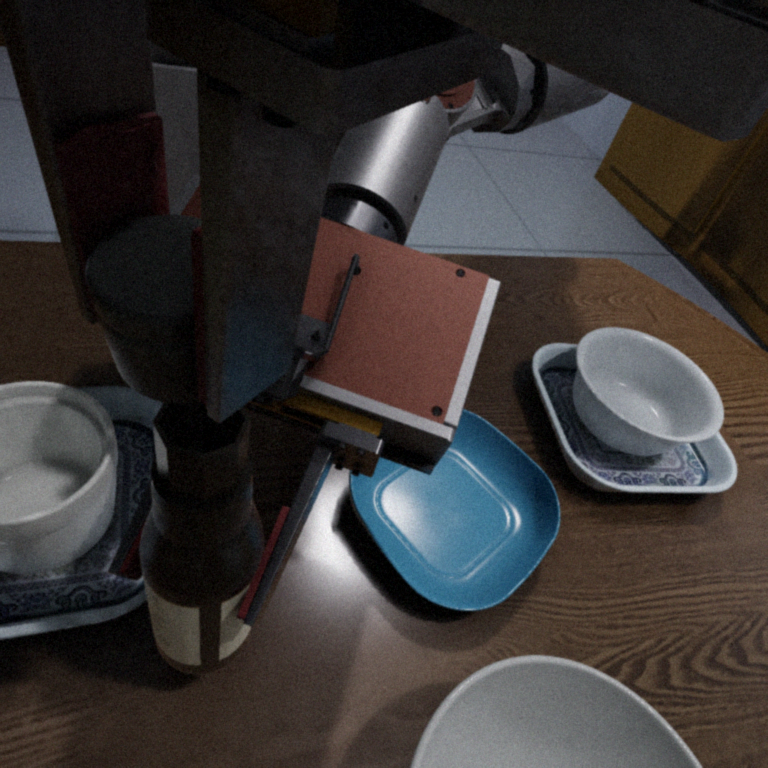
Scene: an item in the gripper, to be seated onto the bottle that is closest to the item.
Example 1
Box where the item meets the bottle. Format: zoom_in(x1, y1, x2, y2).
zoom_in(0, 170, 400, 570)
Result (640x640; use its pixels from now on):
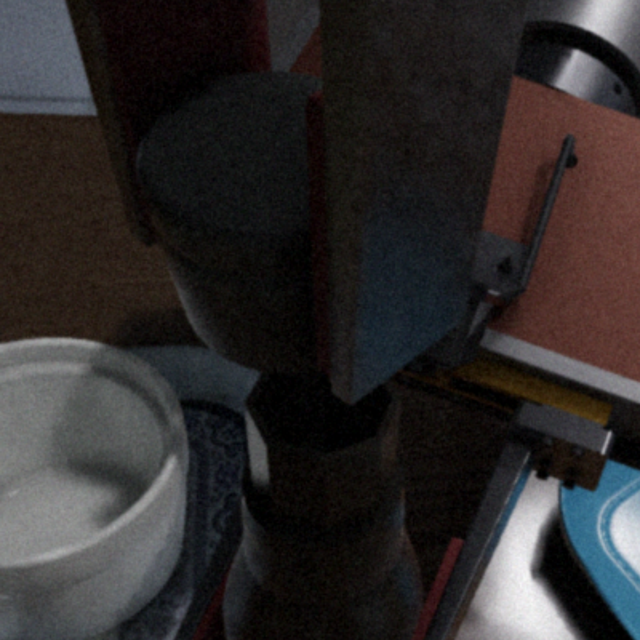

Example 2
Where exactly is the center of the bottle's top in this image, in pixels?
(324, 400)

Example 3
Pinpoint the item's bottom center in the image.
(300, 284)

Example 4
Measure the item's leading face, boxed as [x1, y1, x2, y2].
[185, 206, 410, 373]

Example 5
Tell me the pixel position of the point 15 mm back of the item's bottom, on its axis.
(283, 212)

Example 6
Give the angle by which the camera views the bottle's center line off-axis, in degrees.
38.3

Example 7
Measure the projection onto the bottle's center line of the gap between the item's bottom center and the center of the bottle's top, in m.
0.0313

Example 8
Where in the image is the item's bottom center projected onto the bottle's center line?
(322, 269)

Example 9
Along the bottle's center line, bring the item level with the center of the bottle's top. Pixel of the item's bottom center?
(305, 415)

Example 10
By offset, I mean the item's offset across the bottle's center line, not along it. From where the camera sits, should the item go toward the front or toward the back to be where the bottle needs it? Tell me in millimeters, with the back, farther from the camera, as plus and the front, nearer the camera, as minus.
+3.1 mm

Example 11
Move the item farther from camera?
Yes

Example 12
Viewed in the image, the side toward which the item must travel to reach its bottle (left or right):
Right

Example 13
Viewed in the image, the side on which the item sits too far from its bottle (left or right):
Left

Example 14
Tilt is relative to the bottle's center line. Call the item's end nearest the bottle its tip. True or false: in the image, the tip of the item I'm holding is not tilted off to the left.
True

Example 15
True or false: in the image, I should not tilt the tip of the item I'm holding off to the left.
False

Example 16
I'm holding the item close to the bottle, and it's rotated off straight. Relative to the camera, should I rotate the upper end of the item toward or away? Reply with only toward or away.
away
